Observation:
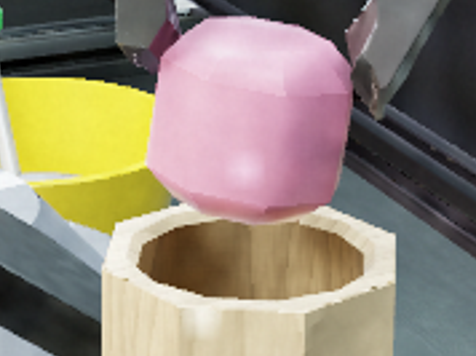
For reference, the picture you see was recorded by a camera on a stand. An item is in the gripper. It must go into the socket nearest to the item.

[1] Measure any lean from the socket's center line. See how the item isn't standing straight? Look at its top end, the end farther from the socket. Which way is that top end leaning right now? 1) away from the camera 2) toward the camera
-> 1
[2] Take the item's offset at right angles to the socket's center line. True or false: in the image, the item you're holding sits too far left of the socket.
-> True
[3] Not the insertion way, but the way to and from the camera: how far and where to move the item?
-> 2.1 mm farther from the camera
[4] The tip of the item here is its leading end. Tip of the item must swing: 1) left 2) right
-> 2
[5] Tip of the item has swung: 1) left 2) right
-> 1
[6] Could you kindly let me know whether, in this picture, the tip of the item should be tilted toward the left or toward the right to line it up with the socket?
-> The tip should be tilted toward the right.
